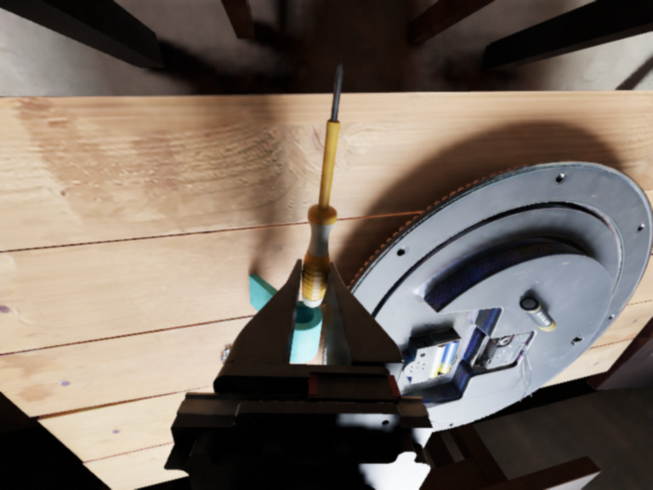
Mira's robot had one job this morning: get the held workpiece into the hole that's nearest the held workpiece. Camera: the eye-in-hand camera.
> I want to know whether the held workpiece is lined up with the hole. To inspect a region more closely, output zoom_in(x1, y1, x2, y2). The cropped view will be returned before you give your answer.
zoom_in(230, 200, 370, 340)
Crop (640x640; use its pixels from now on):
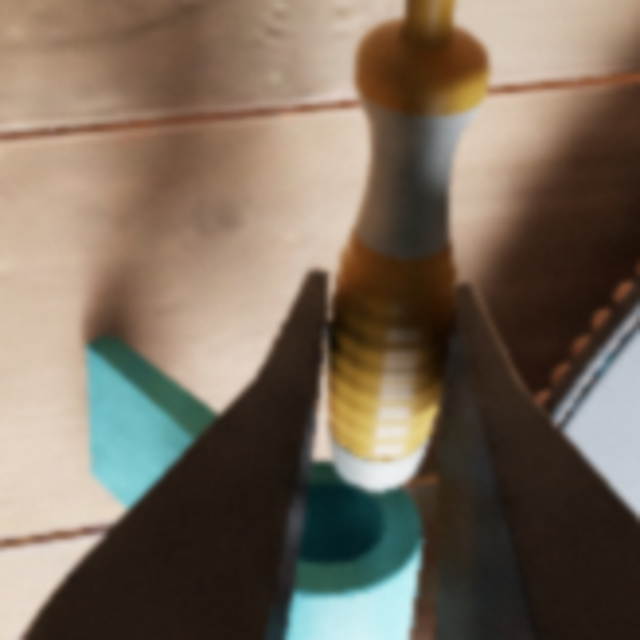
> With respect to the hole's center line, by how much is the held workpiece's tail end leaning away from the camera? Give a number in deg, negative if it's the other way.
-10
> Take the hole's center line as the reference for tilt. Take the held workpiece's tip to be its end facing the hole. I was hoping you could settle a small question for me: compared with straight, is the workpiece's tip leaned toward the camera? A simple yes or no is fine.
No
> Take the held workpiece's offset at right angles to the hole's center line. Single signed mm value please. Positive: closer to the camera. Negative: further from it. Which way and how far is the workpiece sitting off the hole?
-4.1
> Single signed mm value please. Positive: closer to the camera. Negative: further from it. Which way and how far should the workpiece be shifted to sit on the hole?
4.1
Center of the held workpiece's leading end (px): (374, 464)
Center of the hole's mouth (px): (327, 521)
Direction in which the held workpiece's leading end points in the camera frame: [-0.12, 0.81, 0.58]
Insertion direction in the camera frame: [-0.11, 0.90, 0.43]
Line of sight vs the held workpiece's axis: 40°
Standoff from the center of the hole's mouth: 9.0 mm
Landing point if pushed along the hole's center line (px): (369, 507)
